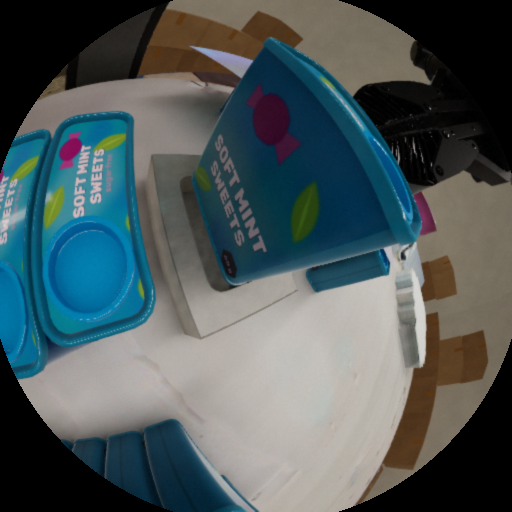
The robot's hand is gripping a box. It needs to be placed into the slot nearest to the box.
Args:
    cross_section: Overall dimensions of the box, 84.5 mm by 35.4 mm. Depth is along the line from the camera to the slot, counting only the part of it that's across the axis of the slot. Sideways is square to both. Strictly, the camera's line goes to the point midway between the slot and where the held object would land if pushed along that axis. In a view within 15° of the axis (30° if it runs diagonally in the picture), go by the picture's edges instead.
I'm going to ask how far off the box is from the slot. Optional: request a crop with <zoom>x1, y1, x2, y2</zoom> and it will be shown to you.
<zoom>120, 70, 400, 350</zoom>
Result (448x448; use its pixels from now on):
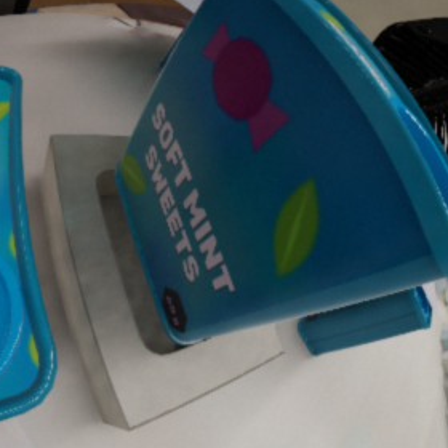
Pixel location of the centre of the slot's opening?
[156, 248]
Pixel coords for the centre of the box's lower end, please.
[174, 241]
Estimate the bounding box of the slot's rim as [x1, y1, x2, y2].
[91, 169, 226, 361]
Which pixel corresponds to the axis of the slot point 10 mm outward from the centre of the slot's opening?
[165, 238]
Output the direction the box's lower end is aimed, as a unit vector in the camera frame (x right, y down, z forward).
[-0.49, 0.22, 0.84]
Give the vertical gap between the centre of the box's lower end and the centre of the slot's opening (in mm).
9 mm
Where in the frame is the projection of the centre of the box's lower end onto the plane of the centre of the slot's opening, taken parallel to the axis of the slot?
[165, 250]
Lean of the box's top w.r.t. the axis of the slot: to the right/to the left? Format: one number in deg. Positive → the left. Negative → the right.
+1
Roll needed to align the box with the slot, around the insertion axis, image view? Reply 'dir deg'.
cw 2
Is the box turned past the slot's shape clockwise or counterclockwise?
counterclockwise
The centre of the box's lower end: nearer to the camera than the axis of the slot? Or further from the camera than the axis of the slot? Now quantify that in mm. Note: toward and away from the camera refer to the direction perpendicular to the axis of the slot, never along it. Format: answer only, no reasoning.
Further, 3 mm
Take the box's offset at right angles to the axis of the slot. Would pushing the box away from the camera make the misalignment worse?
Yes
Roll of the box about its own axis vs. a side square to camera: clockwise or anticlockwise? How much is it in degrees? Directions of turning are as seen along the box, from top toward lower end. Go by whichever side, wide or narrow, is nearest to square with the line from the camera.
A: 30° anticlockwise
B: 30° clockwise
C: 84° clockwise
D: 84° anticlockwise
B
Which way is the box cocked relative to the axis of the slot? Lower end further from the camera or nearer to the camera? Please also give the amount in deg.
Further, 8°
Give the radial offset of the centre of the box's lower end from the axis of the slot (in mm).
5 mm
